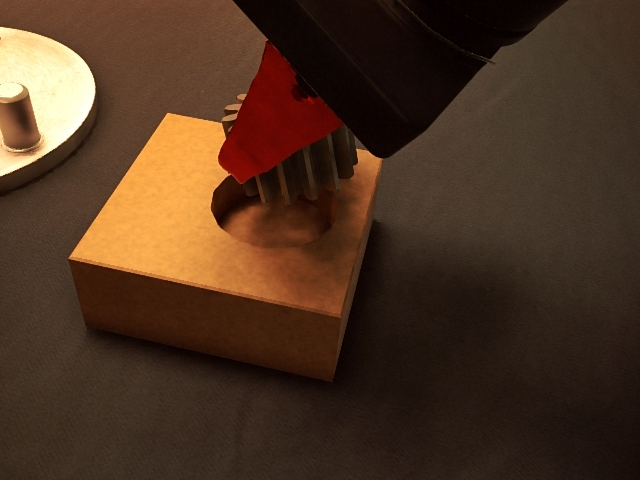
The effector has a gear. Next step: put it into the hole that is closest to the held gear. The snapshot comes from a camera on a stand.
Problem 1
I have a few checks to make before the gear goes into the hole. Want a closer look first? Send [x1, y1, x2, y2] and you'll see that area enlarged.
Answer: [120, 10, 420, 310]
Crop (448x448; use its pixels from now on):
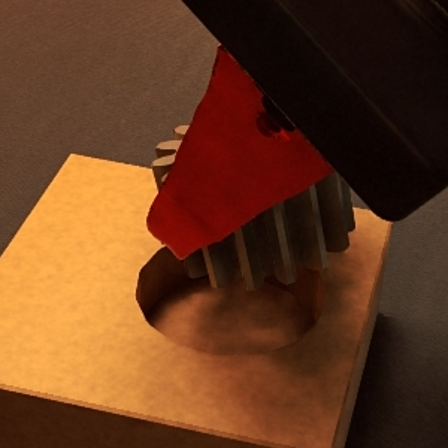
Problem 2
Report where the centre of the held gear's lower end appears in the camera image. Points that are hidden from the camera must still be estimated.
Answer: (265,239)
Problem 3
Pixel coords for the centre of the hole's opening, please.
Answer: (231,288)
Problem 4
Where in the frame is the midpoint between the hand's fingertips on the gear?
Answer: (239,196)
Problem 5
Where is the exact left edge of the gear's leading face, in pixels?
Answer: (176,251)
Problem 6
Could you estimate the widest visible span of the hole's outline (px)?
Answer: 190
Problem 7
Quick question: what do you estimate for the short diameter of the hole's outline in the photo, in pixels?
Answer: 125
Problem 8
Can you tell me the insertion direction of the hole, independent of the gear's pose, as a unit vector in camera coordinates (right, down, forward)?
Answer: [-0.07, 0.71, 0.70]
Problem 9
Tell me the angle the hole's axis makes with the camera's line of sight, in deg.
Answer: 48.6
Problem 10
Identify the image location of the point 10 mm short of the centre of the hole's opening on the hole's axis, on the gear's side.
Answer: (232,255)
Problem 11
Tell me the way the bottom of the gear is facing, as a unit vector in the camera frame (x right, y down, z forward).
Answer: [0.16, 0.78, 0.60]
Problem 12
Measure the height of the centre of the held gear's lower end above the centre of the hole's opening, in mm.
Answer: 8.1
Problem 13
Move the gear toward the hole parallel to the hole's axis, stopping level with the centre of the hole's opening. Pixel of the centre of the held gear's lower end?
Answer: (263,265)
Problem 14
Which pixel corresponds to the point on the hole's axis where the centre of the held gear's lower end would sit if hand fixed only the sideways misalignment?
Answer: (232,262)
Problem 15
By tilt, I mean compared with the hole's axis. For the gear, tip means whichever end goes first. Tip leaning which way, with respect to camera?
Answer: Toward the camera.
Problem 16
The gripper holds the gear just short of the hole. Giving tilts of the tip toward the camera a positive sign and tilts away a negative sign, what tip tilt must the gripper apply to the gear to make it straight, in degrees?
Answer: -6.9°
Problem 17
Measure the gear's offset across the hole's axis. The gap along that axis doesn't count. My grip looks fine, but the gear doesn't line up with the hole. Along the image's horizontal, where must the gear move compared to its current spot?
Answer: To the left of it.
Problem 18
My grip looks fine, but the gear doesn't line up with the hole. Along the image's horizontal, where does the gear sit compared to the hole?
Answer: To the right of it.
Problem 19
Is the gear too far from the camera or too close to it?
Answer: Too far from the camera, by 9.0 mm.
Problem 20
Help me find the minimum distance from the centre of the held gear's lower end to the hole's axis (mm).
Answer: 11.7
